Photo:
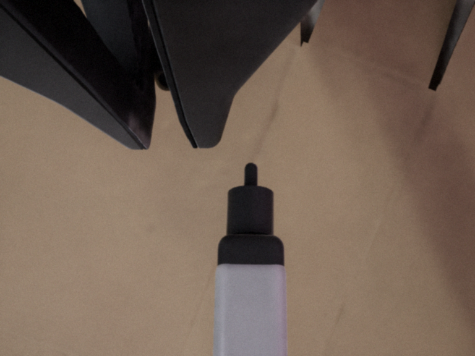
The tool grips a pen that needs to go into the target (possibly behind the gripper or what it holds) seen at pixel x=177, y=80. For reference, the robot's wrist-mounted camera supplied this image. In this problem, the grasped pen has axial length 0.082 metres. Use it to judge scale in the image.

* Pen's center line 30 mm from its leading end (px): (250, 308)
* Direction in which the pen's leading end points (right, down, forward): [0.02, -0.93, 0.37]
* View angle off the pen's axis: 66.6°
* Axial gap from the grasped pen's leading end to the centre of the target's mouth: 20.6 mm
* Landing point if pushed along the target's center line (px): (253, 71)

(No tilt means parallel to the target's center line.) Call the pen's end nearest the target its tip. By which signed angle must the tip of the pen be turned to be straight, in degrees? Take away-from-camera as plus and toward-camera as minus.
-9.7°

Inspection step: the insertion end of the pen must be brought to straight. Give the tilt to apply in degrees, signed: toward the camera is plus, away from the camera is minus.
9.7°

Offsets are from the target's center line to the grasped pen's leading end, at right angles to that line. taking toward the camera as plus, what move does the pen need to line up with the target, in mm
-7.6 mm

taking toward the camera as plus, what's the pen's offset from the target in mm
+7.6 mm
